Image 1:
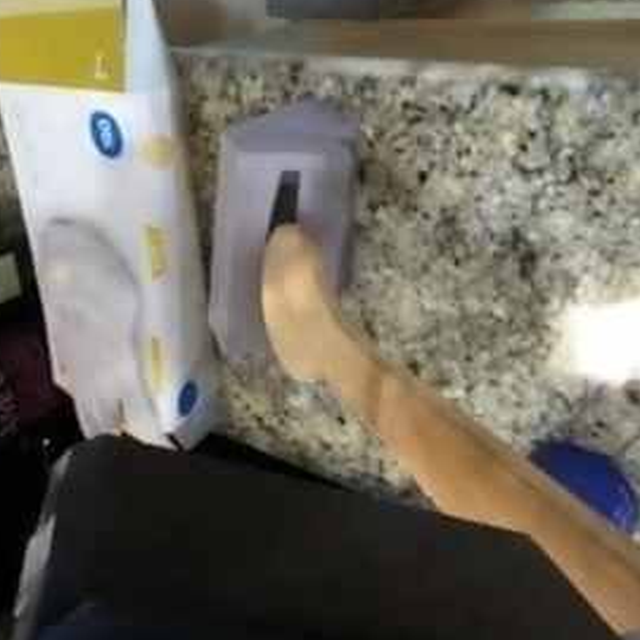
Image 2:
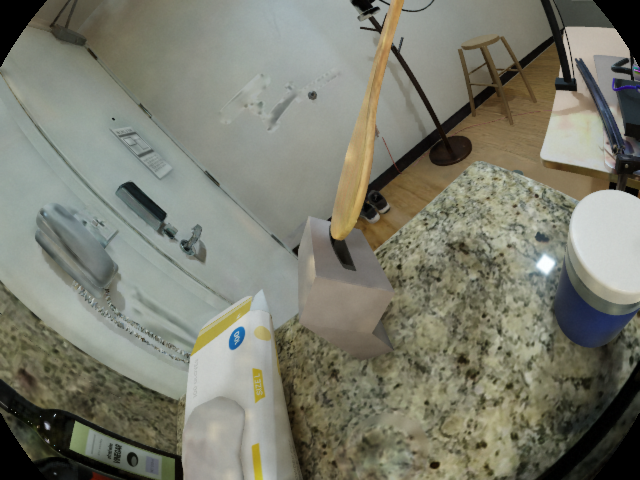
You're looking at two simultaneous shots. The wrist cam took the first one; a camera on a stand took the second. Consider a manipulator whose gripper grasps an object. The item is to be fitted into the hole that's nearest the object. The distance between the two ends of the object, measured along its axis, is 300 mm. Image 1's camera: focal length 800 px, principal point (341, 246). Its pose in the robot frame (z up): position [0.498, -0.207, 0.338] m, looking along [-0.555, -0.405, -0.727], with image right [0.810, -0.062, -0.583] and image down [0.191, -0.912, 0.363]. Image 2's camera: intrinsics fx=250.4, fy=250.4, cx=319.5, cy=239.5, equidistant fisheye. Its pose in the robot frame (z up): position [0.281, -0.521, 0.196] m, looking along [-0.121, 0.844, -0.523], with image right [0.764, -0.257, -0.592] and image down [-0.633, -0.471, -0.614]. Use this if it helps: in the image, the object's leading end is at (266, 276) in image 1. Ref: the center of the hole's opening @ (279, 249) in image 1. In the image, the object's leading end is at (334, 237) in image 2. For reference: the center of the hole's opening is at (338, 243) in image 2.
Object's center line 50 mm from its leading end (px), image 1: (297, 306)
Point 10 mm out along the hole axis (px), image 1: (285, 257)
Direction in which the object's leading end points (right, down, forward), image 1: [-0.33, -0.21, 0.92]
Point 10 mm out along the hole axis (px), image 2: (342, 232)
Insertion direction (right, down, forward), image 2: [-0.29, 0.87, 0.39]
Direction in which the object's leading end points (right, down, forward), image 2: [-0.26, 0.93, 0.25]
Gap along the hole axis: 8.0 mm
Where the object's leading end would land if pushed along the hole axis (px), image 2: (331, 247)
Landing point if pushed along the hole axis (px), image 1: (262, 270)
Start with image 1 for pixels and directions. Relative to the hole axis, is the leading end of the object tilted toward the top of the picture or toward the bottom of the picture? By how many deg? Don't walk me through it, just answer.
Down, 9°
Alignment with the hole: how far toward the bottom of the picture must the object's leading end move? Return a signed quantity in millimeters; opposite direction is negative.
-9.3
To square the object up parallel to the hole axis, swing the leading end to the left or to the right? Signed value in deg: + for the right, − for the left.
0
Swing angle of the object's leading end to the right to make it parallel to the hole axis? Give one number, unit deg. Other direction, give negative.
0
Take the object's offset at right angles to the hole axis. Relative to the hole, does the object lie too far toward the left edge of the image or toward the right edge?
It lies too far toward the left edge.
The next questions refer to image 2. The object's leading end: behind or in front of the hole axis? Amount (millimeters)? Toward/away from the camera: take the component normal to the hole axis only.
In front, 11.9 mm
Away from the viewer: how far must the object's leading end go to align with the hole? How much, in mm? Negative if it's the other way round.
11.9
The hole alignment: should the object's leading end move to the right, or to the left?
Right
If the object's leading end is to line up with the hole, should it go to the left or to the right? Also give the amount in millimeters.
Right, 4.3 mm
